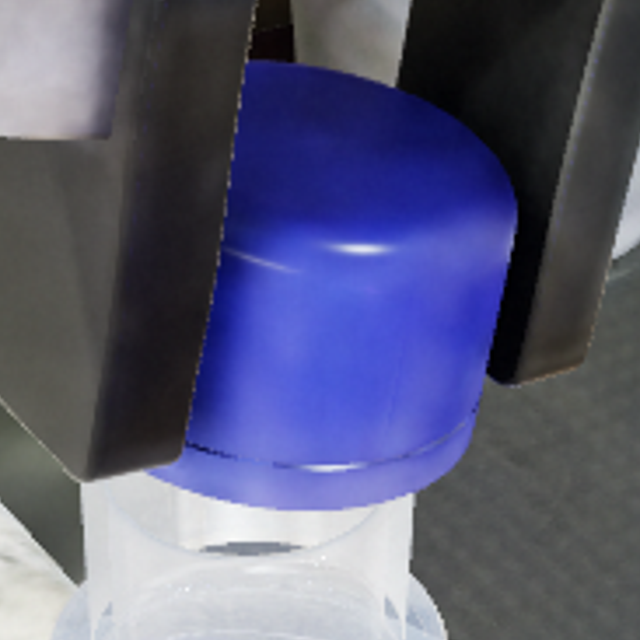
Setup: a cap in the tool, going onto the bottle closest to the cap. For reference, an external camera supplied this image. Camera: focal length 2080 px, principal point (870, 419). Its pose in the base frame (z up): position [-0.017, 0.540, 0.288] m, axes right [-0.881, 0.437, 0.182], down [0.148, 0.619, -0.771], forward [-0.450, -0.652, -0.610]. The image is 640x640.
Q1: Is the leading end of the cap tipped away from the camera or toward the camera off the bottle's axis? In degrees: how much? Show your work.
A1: If it were straight, the cap would be seen about 51° from end-on
It's seen about 56° from end-on
Its top leans 56 - 51 = 5° away from the camera, so its leading end points toward the camera
Answer: Toward, 5°
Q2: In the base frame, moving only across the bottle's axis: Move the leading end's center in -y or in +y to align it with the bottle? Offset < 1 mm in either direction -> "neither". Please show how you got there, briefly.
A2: Move right ≈ -1.8 mm, along [-0.97, 0.24, 0.00]
Move away from the camera ≈ -0.9 mm, along [-0.24, -0.97, 0.00]
y: -1.8 × 0.24 + -0.9 × -0.97 = 0.4 mm
Answer: neither
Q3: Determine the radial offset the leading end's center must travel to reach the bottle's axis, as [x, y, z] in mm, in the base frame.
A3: [1.9, 0.5, 0.0]
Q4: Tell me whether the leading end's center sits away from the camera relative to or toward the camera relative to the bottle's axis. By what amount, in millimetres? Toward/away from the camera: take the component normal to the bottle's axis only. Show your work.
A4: Leading end at (275, 393), bottle at (251, 461)
Gap along the axis ≈ 6.2 mm
Pushed straight on, it lands at (274, 454)
Its miss has a component of 7.6 px away from the camera
Scale that way ≈ 8.25 px/mm
Offset = 7.6 / 8.25 = 0.9 mm
Answer: Away, 0.9 mm
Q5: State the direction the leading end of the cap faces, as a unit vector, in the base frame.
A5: [0.15, 0.05, -0.99]
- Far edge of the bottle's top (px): (252, 362)
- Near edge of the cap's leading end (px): (277, 513)
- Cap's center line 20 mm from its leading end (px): (314, 167)
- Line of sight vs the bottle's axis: 49°
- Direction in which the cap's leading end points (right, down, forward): [-0.29, 0.81, 0.50]
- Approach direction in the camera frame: [-0.18, 0.77, 0.61]
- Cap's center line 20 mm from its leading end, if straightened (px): (277, 175)
